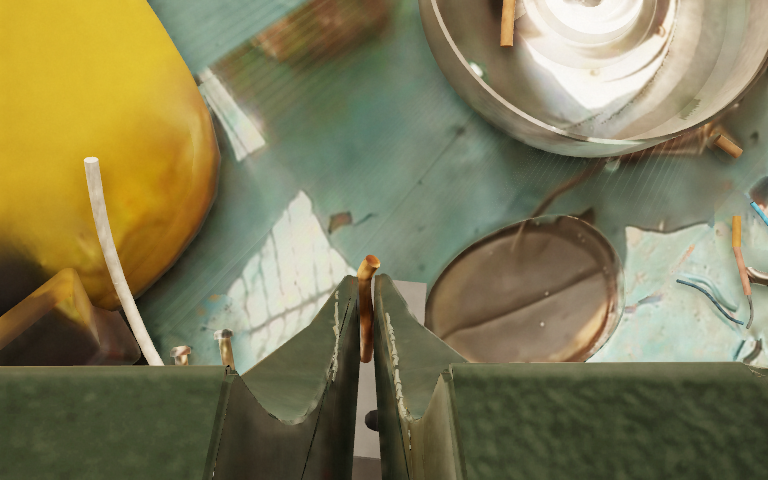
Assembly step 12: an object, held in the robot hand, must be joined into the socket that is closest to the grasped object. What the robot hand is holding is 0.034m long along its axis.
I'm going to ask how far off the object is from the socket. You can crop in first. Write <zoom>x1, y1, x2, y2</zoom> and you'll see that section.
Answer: <zoom>210, 230, 440, 460</zoom>
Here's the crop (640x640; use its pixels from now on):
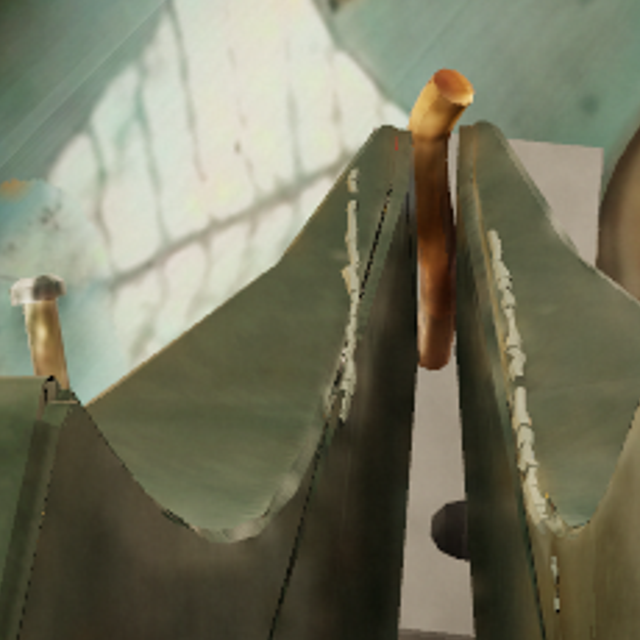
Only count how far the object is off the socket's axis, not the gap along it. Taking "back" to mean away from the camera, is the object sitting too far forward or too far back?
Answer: too far back
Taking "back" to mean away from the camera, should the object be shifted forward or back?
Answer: forward
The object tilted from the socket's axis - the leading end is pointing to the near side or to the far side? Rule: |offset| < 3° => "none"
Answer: none
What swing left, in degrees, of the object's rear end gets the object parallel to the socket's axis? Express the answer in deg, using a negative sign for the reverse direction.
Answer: -1.1
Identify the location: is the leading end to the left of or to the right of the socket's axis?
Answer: Left
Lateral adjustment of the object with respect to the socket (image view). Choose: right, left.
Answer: Right
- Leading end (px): [432, 356]
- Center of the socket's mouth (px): [468, 530]
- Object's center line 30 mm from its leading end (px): [432, 113]
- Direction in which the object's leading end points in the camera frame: [-0.02, 0.76, 0.64]
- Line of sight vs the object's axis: 39.7°
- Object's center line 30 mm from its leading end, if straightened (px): [439, 117]
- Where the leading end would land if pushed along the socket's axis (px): [427, 505]
